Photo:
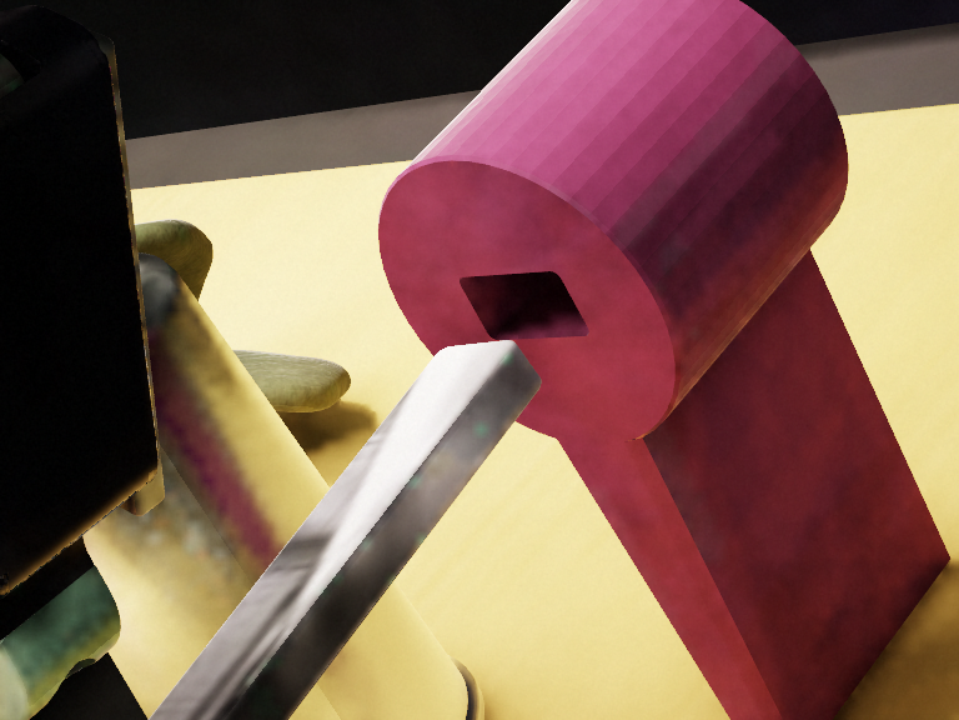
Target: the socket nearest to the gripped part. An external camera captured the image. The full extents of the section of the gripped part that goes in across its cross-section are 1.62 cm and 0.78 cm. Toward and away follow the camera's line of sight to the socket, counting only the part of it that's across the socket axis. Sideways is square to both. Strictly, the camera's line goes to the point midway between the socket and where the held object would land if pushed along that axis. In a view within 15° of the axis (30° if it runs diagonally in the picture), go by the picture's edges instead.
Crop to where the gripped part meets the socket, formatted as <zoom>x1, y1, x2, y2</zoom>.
<zoom>200, 120, 760, 680</zoom>
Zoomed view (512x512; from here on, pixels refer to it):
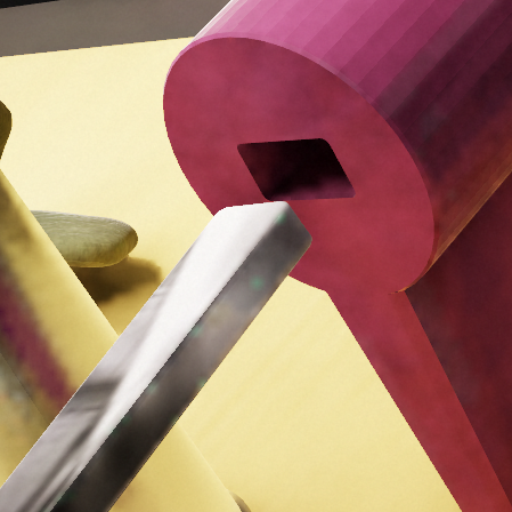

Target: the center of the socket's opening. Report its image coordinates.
(295, 170)

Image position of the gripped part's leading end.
(269, 219)

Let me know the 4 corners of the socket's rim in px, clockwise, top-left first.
(234, 144), (326, 137), (358, 197), (266, 201)

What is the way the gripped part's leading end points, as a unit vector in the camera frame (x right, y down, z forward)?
[0.51, -0.65, 0.56]

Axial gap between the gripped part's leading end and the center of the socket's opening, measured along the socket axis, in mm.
10 mm

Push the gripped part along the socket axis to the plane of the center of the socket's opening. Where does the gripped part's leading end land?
(307, 178)

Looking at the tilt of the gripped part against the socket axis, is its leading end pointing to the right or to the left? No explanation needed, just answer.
Left

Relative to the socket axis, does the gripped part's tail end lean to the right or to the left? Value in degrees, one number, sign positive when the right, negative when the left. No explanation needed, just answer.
3.6

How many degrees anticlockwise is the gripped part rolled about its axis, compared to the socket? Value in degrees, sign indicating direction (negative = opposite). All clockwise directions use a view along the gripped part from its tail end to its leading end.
5.2

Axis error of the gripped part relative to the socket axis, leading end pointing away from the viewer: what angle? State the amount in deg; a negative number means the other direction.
-0.3

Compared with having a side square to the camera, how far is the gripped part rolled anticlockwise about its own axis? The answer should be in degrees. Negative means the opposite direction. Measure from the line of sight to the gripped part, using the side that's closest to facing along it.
-27.3

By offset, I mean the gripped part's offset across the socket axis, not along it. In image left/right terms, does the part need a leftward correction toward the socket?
Yes

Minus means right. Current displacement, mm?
-2 mm
